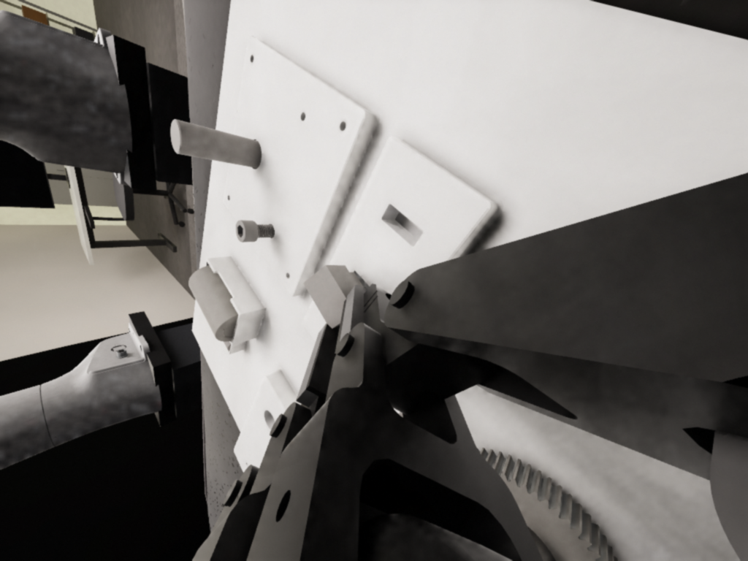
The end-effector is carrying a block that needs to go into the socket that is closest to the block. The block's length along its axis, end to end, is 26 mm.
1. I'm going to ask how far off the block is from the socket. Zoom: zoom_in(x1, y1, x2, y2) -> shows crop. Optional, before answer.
zoom_in(260, 200, 400, 340)
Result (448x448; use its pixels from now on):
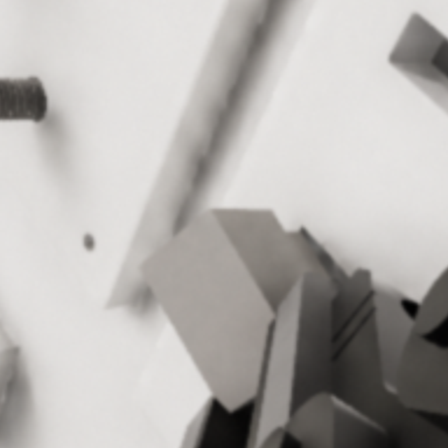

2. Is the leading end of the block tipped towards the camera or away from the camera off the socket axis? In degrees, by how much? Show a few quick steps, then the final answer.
Leading end at [308, 293]
20 mm back along its center line: [242, 307]
If it were straight, that would be at [201, 322]
The difference has a component of 35.0 px towards the camera
At about 5.09 px/mm, that's 35.0 / 5.09 = 6.9 mm
Its back end leans asin(6.9 / 20) = 20° that way, so its leading end points away from the camera
=> Away, 20°

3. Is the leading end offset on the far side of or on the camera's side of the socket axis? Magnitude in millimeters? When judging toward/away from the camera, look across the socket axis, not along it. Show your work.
Leading end at [308, 293], socket at [325, 292]
Gap along the axis ≈ 3.3 mm
Pushed straight in, it lands at [323, 288]
Its miss has a component of 0.7 px away from the camera
Scale that way ≈ 4.84 px/mm
Offset = 0.7 / 4.84 = 0.1 mm
=> Far side, 0.1 mm

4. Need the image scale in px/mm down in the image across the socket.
6.7

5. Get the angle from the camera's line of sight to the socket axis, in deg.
44°

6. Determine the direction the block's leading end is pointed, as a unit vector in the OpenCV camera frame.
[0.35, -0.05, 0.94]

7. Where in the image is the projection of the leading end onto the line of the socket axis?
[310, 296]
